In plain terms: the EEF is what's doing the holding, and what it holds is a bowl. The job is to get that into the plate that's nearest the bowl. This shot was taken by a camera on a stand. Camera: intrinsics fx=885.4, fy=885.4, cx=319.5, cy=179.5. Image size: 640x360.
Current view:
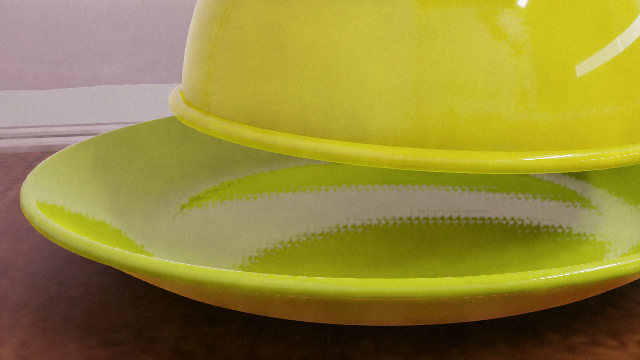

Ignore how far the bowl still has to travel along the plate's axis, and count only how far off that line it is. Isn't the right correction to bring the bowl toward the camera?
Yes
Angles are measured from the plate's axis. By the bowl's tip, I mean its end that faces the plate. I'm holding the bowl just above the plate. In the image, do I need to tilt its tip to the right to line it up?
Yes
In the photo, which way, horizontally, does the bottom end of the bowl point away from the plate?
Left
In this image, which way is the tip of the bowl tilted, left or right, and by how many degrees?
Left, 4 degrees
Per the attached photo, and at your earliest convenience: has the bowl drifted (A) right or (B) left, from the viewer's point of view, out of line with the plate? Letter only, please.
A
